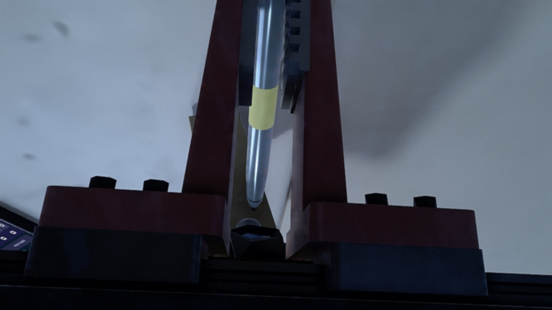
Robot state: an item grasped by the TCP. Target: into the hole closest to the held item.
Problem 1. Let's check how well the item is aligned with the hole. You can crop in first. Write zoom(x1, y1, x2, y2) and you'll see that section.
zoom(190, 150, 300, 260)
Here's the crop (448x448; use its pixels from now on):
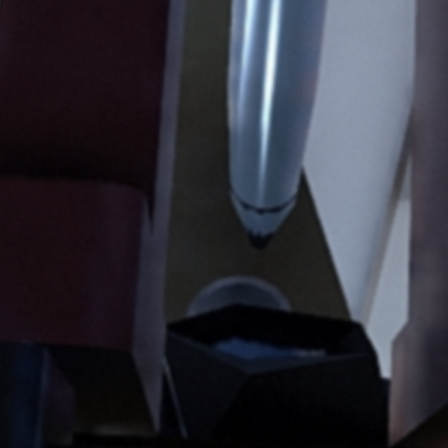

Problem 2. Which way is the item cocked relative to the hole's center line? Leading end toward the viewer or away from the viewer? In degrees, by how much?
Away, 1 deg

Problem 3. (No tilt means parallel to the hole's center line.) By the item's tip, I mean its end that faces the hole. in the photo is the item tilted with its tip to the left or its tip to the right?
left

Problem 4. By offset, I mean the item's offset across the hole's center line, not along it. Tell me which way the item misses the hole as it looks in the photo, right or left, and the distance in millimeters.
Right, 2.2 millimeters

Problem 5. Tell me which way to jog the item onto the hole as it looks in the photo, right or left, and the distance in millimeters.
Left, 2.2 millimeters

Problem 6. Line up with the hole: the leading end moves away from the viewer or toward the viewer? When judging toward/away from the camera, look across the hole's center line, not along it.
Toward

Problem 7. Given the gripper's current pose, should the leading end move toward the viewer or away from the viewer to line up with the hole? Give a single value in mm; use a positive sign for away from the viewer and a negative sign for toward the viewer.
-7.9

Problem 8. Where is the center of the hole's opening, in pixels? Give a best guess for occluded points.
(239, 320)

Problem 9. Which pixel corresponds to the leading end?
(259, 241)

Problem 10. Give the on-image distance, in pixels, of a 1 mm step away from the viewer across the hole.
8.1

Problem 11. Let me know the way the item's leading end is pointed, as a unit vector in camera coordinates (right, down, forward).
[-0.09, 0.68, 0.72]

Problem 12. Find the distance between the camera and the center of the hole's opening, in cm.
17.5 cm

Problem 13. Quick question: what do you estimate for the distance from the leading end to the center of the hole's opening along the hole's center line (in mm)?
3.0 mm

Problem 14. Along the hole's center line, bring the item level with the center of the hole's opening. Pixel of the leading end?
(259, 257)

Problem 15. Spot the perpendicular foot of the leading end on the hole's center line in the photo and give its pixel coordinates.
(239, 303)
